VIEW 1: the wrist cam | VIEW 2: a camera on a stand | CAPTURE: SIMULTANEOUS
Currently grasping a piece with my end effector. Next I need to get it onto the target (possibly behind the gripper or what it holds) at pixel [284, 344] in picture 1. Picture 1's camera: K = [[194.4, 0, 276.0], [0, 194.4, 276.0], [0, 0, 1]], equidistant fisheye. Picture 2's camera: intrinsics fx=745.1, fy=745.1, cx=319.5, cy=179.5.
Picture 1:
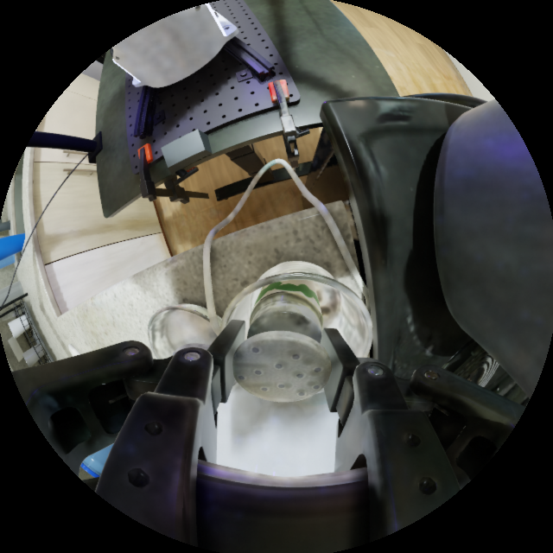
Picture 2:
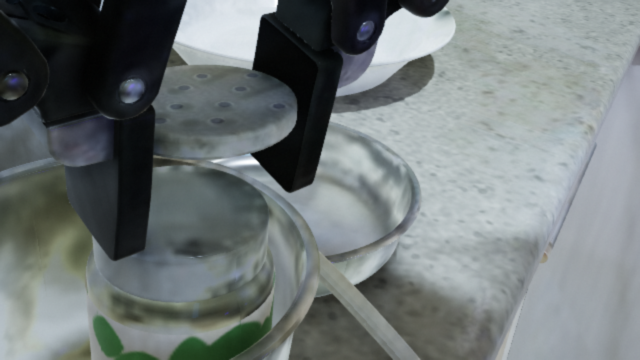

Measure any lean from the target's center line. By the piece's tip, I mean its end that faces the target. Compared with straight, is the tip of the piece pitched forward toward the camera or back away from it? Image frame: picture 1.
The tip is pitched forward toward the camera.
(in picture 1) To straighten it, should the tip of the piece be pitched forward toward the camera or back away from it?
The tip should be pitched back away from the camera.
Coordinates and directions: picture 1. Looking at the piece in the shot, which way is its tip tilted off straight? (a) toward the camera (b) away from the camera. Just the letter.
a
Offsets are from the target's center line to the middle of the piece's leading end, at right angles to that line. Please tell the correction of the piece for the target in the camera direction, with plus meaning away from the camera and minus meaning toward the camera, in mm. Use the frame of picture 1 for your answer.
+8 mm
